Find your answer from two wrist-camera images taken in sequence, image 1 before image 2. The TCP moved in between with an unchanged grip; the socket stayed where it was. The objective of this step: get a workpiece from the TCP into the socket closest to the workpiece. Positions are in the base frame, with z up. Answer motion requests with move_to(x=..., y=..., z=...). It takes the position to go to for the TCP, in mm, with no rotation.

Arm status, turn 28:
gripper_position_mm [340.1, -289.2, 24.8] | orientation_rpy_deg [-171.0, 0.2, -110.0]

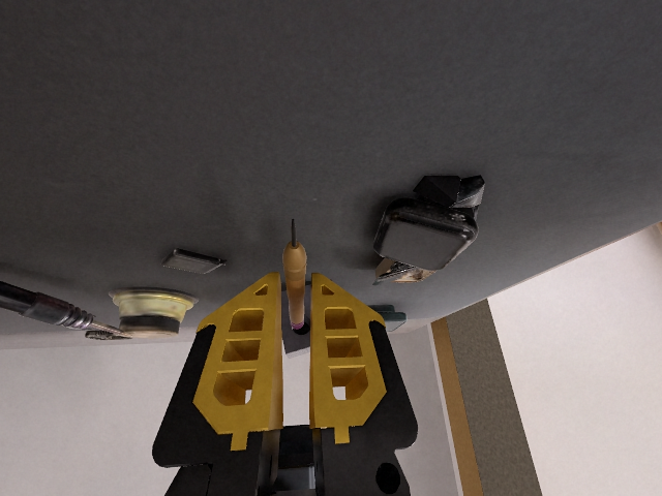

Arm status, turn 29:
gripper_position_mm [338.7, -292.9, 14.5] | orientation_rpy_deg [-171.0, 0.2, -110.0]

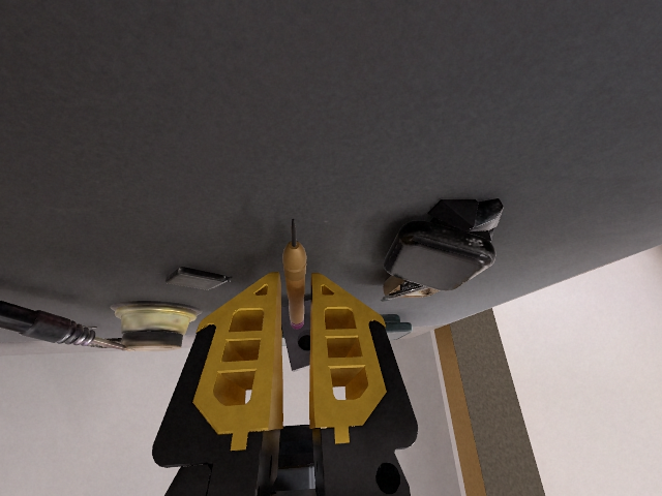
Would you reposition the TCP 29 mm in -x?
move_to(x=309.7, y=-292.9, z=14.5)

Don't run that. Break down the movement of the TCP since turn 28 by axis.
[-1.4, -3.7, -10.3]
